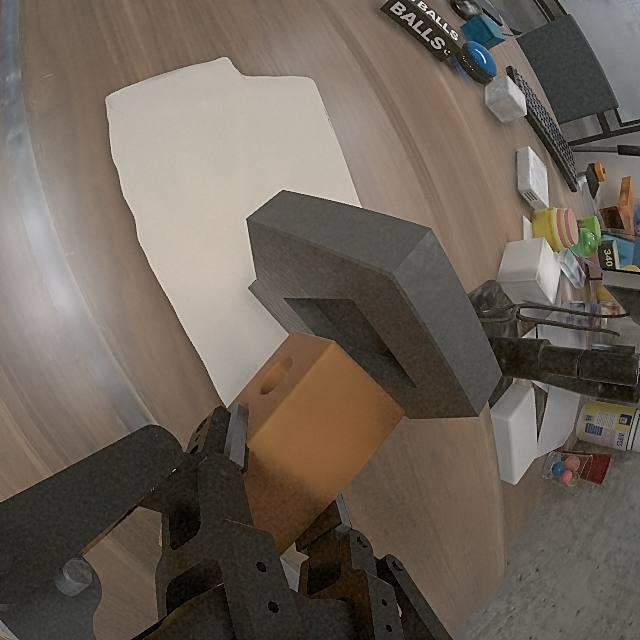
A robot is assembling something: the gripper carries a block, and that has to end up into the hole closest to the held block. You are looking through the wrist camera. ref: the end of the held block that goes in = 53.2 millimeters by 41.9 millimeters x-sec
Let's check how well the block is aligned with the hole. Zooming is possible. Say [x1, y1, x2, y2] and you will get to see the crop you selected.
[210, 270, 490, 550]
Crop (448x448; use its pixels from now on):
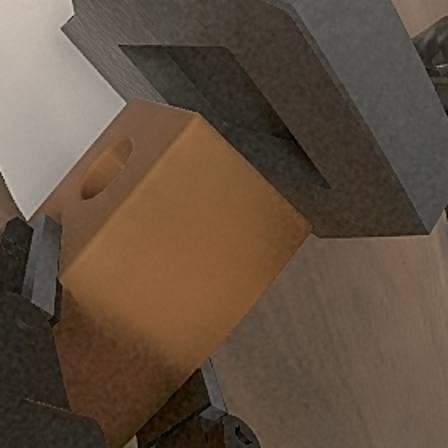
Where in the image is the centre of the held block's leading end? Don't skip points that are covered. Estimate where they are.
(214, 154)
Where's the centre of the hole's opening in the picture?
(214, 110)
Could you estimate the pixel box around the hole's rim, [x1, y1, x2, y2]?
[116, 44, 333, 190]
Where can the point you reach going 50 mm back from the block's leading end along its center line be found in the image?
(89, 296)
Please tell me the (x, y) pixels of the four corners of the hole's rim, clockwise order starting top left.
(116, 44), (226, 46), (333, 190), (206, 148)
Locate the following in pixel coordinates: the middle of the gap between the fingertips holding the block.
(98, 303)
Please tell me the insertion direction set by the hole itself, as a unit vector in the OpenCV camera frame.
[0.65, -0.70, 0.29]
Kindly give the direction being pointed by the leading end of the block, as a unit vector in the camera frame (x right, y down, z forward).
[0.65, -0.73, 0.20]
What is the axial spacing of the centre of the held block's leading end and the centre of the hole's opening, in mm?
5.6 mm
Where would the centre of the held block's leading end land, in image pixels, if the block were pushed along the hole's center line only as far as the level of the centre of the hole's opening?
(228, 138)
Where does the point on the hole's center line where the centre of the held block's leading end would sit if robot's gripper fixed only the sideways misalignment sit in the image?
(199, 127)
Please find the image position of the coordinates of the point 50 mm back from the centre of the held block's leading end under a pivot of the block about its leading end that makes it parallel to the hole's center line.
(86, 298)
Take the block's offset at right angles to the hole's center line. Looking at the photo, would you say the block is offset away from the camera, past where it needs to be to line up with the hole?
Yes
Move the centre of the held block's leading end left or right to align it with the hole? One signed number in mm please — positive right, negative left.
-7.4
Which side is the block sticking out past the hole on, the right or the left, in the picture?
right
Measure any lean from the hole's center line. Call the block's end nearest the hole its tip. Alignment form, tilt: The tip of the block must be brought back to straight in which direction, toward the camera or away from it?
The tip must be brought back 5° away from the camera.
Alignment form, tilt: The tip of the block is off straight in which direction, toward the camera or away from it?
The tip is off straight by 5° toward the camera.
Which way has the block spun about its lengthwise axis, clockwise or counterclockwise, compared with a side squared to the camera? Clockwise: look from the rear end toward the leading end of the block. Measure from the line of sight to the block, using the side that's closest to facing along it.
clockwise
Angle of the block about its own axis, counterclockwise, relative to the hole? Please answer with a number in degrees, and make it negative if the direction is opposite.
7
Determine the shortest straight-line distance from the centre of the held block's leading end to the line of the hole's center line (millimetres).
13.2 mm
